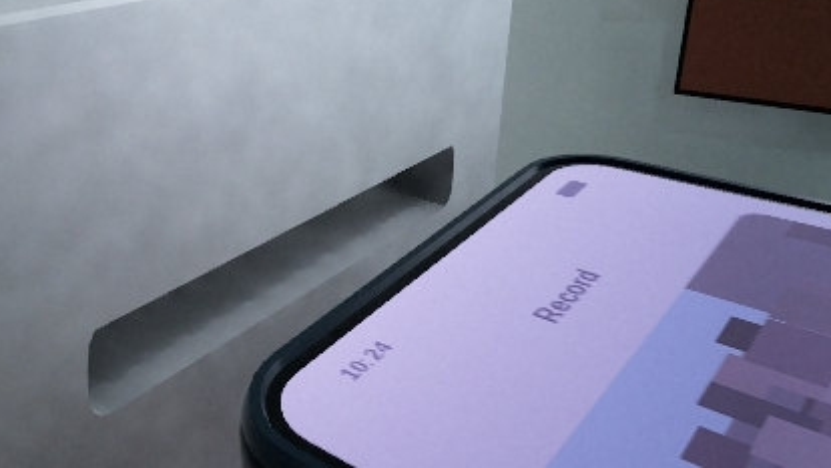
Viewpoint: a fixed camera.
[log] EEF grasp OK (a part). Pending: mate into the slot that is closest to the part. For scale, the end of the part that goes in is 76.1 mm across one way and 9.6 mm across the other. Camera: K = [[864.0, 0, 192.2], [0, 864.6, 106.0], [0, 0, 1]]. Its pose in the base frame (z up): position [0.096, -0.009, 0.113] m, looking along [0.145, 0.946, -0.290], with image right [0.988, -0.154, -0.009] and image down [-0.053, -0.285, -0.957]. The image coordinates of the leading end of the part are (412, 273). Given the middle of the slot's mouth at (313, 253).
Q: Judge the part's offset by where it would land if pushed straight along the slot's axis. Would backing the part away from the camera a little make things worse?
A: No
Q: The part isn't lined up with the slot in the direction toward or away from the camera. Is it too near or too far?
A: Too near
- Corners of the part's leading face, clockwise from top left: (227, 372), (534, 151), (531, 209), (233, 451)
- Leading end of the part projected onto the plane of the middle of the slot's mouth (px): (314, 238)
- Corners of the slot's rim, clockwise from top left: (85, 335), (455, 143), (450, 204), (90, 426)
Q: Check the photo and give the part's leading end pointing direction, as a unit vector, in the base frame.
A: [-0.59, 0.81, -0.02]
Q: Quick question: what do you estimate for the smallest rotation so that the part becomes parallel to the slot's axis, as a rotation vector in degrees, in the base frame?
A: [1, 1, 2]
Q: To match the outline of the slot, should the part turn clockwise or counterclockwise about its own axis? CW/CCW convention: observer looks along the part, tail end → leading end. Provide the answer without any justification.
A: Clockwise
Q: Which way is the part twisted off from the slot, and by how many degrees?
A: Counterclockwise, 5°
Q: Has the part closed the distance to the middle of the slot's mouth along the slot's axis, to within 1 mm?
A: No
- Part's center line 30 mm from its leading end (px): (686, 370)
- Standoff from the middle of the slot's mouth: 14.3 mm
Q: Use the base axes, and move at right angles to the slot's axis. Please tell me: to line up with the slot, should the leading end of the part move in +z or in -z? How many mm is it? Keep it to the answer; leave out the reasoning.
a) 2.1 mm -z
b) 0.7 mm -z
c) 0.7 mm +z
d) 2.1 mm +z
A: a
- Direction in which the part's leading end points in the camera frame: [-0.71, -0.18, 0.68]
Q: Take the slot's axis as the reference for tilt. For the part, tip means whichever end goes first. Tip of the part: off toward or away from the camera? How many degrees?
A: Away, 2°
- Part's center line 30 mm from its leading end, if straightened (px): (688, 371)
